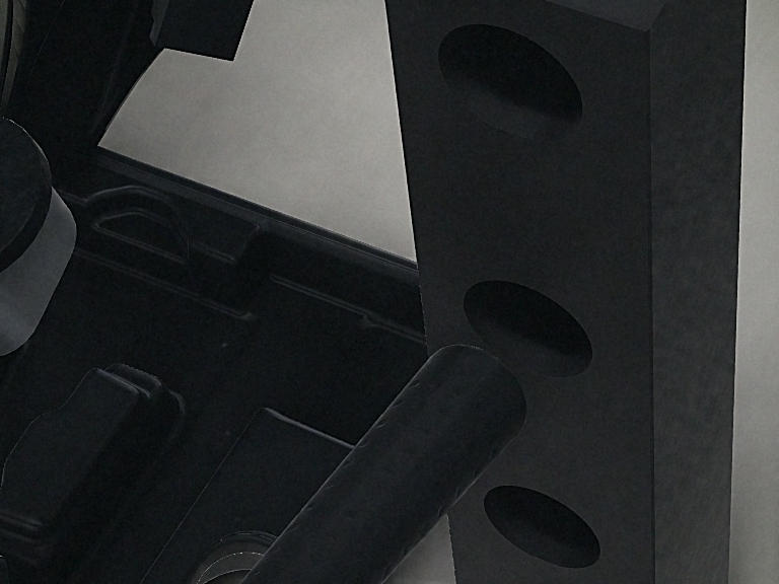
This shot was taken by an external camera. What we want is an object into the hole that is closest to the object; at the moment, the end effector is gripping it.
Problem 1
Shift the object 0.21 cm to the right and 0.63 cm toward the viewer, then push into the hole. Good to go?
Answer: No. Swing the object's back end 8° to the right and 13° away from the viewer, pivoting on its leading end. Then make that move, and slide it straight in.
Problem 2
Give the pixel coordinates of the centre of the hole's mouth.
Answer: (527, 329)
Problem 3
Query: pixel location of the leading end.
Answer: (480, 388)
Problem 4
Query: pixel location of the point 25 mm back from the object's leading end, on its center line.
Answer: (414, 463)
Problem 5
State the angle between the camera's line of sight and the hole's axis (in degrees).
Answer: 59°
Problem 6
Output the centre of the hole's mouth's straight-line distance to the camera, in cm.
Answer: 52.5 cm
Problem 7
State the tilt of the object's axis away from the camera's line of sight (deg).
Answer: 48°
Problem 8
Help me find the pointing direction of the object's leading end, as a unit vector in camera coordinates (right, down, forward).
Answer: [0.51, -0.53, 0.67]
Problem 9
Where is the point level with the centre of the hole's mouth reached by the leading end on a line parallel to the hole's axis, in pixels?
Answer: (509, 338)
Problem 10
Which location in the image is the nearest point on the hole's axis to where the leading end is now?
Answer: (498, 379)
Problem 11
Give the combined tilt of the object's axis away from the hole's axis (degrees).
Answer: 15°
